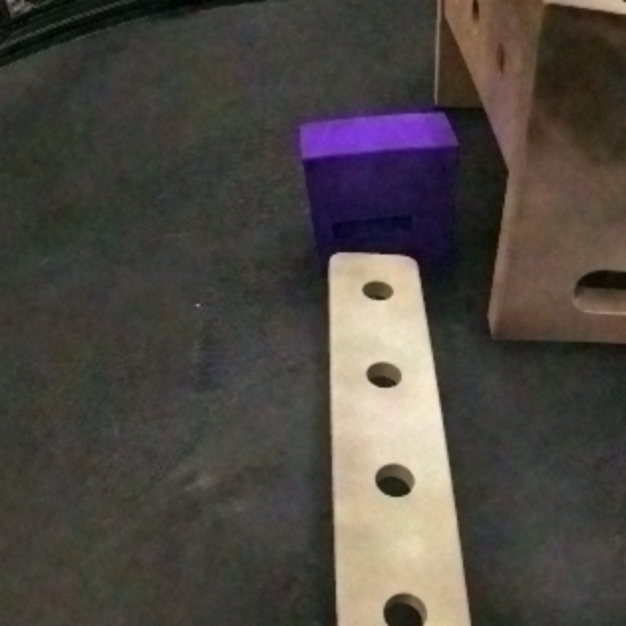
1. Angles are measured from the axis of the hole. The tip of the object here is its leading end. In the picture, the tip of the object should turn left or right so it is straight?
left

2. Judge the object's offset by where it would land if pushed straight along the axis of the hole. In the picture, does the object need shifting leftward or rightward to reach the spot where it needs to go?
It needs shifting rightward.

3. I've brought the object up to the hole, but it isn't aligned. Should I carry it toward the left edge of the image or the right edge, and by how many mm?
The right edge, 3.1 mm

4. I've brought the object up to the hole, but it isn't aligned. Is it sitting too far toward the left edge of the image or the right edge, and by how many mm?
The left edge, 3.1 mm

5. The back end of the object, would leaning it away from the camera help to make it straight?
Yes

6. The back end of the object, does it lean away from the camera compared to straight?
No

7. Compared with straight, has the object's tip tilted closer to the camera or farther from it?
Farther from the camera.

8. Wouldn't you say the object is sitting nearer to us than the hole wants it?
Yes

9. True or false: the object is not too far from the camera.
True

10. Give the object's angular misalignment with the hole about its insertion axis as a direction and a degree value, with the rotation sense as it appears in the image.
clockwise 8.5 deg
